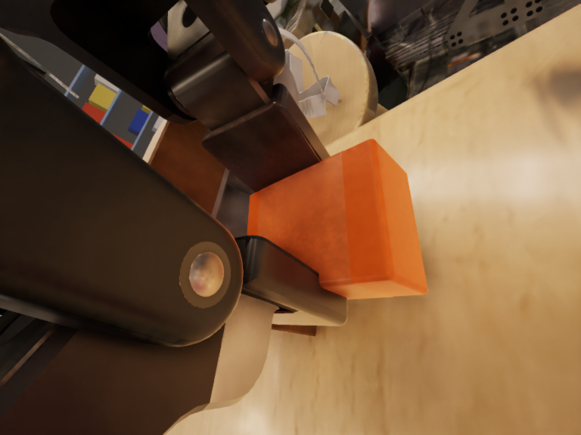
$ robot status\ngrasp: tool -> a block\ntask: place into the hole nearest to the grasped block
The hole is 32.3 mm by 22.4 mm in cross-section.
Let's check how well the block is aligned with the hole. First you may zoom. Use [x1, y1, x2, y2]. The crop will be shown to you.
[150, 40, 500, 390]
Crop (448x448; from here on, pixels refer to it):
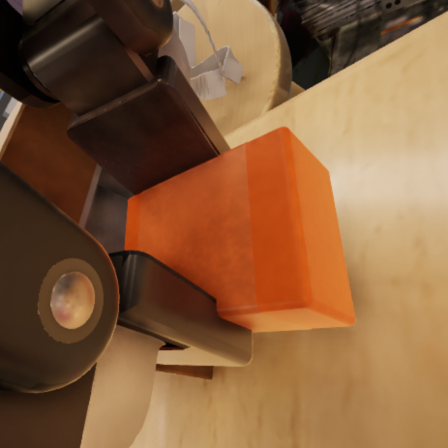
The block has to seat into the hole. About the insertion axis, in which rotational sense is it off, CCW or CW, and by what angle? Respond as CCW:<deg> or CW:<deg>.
CCW:7
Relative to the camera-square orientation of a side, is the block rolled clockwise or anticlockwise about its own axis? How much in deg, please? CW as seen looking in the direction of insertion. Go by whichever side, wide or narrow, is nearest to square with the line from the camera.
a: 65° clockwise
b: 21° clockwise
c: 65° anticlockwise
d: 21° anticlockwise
b
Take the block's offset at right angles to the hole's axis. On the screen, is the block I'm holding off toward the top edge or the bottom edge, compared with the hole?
bottom
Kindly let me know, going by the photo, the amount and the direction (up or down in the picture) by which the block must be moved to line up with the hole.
Up, 9.8 mm
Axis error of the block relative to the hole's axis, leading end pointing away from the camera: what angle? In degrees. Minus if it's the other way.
-6
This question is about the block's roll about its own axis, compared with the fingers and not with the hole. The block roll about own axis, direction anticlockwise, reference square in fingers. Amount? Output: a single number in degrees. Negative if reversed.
8
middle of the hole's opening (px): (129, 230)
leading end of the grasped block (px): (154, 266)
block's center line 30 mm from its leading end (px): (278, 236)
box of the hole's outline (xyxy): [68, 154, 173, 307]
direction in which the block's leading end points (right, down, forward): [-0.74, 0.24, 0.63]
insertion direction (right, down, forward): [-0.67, 0.23, 0.71]
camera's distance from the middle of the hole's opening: 8.0 cm
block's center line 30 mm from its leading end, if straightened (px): (269, 239)
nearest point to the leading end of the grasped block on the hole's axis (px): (146, 223)
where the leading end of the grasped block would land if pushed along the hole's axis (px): (136, 270)
